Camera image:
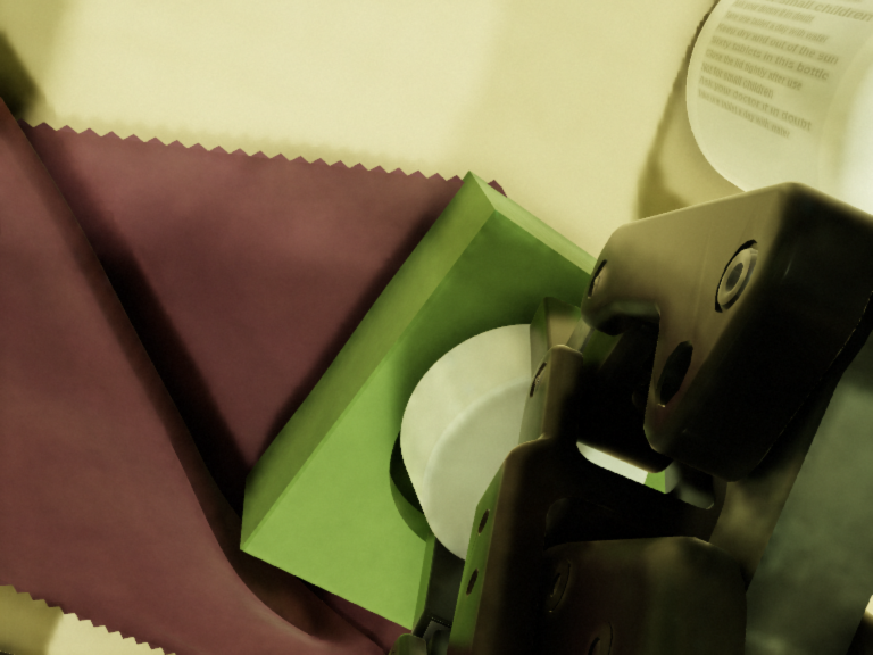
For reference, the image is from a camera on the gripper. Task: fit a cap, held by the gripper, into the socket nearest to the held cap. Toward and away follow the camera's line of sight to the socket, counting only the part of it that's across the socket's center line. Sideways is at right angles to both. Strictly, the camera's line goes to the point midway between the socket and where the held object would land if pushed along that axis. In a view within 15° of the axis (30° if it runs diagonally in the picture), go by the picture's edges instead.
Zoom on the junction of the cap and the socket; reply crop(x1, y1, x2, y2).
crop(360, 80, 830, 550)
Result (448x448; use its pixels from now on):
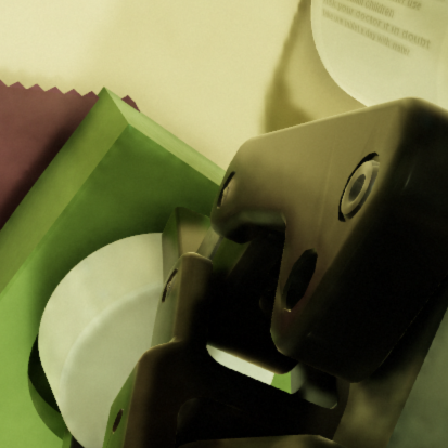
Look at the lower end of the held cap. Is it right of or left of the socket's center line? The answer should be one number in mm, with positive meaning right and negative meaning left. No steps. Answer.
3.9
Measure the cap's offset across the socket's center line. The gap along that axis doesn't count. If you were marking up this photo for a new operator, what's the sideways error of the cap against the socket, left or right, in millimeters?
Right, 3.9 mm
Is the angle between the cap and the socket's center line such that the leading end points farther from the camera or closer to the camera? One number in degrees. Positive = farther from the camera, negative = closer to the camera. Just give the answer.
-5
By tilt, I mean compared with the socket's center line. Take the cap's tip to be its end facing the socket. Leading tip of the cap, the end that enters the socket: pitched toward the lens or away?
Toward the lens
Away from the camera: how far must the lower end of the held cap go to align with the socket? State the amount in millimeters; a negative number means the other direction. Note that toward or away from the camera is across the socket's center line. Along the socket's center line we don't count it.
11.3
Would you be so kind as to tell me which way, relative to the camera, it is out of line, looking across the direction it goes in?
Toward the camera
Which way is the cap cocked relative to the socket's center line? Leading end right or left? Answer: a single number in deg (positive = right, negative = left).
-5
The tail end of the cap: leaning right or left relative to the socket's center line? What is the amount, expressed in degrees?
right, 5°
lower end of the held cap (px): (142, 327)
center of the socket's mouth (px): (138, 368)
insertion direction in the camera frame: [-0.14, -0.41, 0.90]
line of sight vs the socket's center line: 35°
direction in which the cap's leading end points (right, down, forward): [-0.25, -0.44, 0.86]
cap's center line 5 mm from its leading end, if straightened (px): (147, 339)
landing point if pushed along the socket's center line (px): (139, 320)
